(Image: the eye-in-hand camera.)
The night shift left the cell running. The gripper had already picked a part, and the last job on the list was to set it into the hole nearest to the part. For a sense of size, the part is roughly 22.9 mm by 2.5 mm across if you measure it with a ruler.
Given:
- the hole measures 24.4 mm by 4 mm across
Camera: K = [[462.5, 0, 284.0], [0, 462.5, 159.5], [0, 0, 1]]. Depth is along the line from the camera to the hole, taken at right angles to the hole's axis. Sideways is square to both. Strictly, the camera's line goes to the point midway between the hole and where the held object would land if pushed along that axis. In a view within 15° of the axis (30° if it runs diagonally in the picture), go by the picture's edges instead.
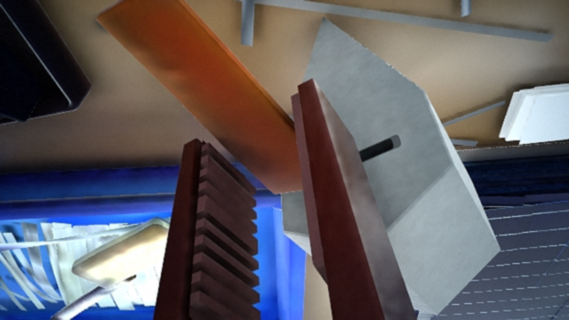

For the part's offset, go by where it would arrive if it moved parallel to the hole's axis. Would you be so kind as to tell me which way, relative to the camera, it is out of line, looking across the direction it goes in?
Toward the camera
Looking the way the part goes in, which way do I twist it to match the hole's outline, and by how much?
Counterclockwise, 17°
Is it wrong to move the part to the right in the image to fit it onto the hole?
No
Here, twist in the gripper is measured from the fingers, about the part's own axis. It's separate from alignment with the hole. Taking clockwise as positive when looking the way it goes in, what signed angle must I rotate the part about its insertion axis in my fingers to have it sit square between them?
-19°
